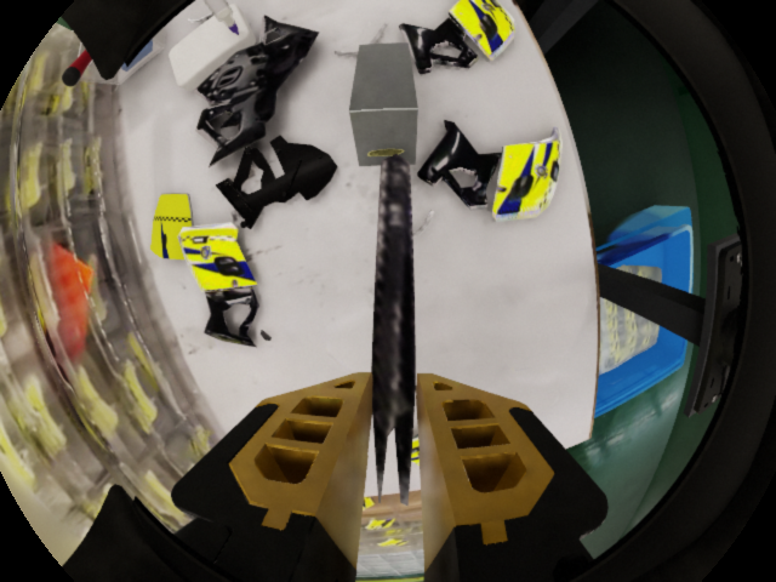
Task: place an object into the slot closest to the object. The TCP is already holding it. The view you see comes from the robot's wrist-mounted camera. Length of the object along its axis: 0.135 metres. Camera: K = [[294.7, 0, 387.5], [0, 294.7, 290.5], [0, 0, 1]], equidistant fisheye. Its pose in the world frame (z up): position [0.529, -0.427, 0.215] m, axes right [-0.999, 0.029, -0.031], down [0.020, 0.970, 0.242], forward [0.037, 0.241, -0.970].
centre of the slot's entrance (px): [385, 152]
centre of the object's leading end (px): [394, 154]
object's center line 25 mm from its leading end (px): [394, 210]
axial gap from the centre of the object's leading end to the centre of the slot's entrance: 3.9 mm
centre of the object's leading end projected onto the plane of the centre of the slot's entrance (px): [394, 147]
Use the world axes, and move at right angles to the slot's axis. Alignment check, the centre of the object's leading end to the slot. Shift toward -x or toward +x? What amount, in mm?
+x, 3.4 mm
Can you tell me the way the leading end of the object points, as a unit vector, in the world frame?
[-0.02, -0.92, -0.38]
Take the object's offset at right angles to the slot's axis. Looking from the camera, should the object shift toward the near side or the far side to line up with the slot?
Far side
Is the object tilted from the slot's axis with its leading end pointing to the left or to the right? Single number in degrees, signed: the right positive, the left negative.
1
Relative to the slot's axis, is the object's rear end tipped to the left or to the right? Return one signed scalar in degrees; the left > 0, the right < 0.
1
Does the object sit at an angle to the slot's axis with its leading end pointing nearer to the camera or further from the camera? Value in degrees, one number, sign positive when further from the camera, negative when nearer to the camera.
-11
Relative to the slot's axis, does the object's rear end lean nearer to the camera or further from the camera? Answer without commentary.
further
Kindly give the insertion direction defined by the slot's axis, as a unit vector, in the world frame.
[0.00, -0.84, -0.55]
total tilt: 11°
